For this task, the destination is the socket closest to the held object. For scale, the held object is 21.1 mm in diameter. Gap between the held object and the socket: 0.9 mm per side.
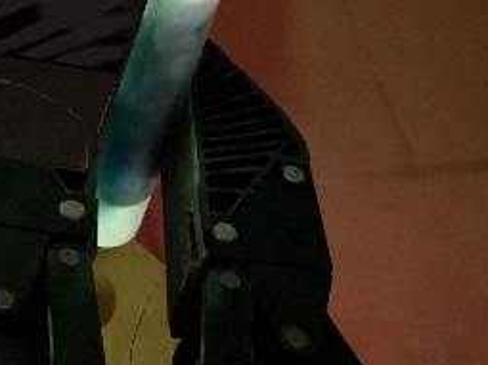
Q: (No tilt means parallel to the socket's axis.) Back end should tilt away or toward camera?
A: toward
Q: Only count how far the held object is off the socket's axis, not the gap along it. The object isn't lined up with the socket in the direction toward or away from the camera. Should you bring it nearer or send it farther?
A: Nearer
